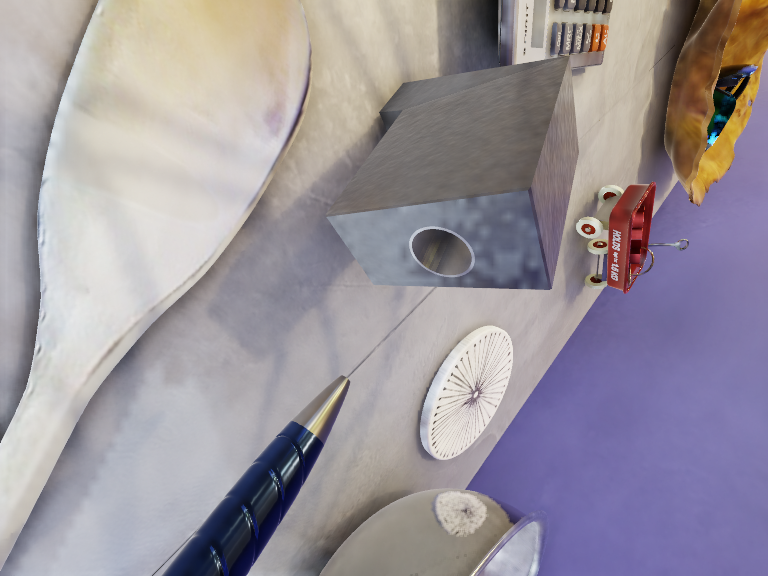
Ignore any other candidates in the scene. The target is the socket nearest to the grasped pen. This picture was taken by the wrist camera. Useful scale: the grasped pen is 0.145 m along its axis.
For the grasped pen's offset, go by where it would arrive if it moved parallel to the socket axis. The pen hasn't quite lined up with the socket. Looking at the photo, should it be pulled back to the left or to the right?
It should be pulled back to the right.

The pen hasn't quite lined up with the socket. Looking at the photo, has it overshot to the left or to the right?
It has overshot to the left.

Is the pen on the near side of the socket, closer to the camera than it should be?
No

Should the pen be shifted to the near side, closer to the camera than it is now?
Yes

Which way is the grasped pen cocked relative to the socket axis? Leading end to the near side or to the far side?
Far side
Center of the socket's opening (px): [440, 253]
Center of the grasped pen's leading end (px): [345, 379]
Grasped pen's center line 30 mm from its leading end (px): [249, 514]
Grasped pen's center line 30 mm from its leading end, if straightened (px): [270, 526]
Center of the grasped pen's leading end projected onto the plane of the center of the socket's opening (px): [405, 260]
